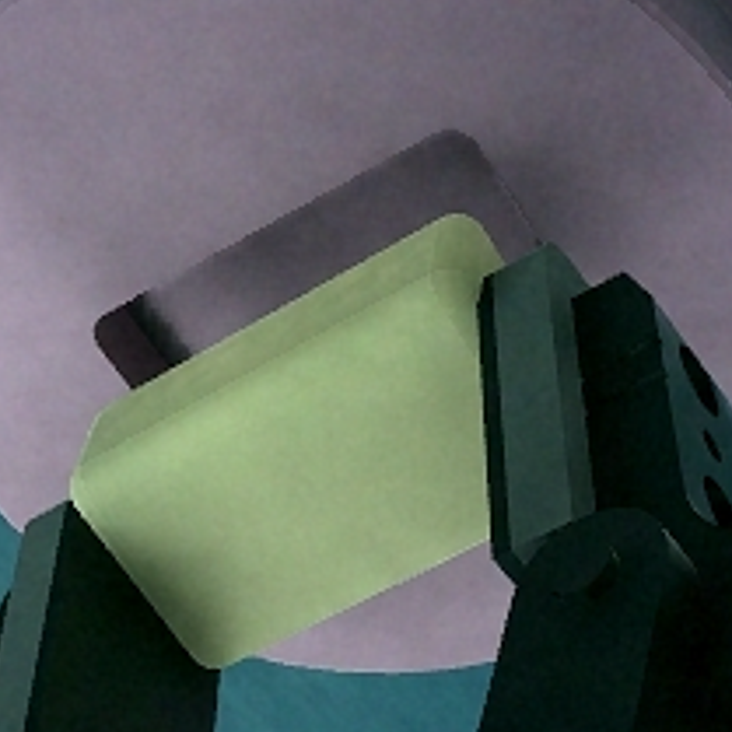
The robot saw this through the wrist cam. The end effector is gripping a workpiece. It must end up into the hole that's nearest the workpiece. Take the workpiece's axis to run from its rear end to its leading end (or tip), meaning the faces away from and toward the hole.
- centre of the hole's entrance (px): x=337, y=332
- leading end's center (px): x=341, y=406
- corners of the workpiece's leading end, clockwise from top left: x=86, y=411, x=466, y=197, x=606, y=401, x=231, y=589
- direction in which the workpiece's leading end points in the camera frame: [0.12, -0.53, 0.84]
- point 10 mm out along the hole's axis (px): x=324, y=389
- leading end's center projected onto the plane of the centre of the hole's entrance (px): x=359, y=322

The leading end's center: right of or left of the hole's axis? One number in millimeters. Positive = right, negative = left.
2

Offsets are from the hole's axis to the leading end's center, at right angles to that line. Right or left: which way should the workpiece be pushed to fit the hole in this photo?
It should be pushed to the left.

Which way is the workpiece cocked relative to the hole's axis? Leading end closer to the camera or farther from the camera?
farther

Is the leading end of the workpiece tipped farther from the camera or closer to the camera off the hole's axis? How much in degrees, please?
4° farther

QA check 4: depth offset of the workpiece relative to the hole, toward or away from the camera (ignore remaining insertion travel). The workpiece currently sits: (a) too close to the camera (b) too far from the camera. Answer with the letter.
a

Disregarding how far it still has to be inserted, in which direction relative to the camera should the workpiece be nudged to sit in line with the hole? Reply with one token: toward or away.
away

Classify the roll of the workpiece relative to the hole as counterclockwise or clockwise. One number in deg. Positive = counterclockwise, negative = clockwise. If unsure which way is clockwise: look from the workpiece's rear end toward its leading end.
0
